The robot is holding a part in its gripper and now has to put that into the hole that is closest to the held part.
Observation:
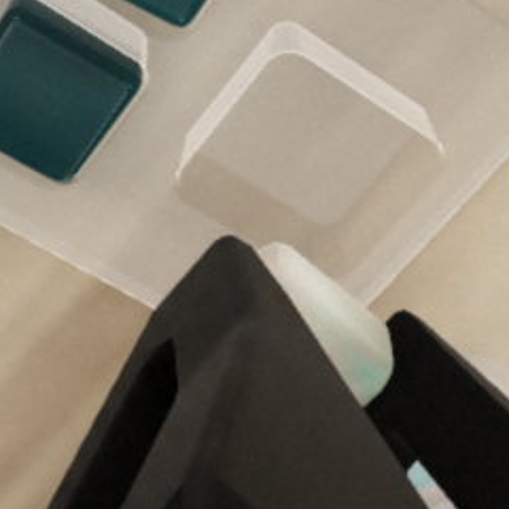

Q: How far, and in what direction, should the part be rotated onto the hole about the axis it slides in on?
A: 8.9 degrees counterclockwise
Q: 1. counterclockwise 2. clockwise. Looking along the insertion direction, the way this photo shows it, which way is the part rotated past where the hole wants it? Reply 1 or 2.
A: 2
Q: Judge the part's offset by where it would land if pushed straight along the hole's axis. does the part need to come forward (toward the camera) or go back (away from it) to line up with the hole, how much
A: forward, 2 mm
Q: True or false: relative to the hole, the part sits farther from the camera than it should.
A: True
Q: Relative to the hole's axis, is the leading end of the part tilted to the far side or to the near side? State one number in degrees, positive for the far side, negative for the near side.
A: -0.9
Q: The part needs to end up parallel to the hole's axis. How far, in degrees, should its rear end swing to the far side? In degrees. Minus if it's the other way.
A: -0.9
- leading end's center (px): (282, 327)
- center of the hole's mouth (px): (310, 172)
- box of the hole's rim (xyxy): [164, 42, 456, 288]
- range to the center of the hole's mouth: 16.2 cm
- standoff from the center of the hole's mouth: 30 mm
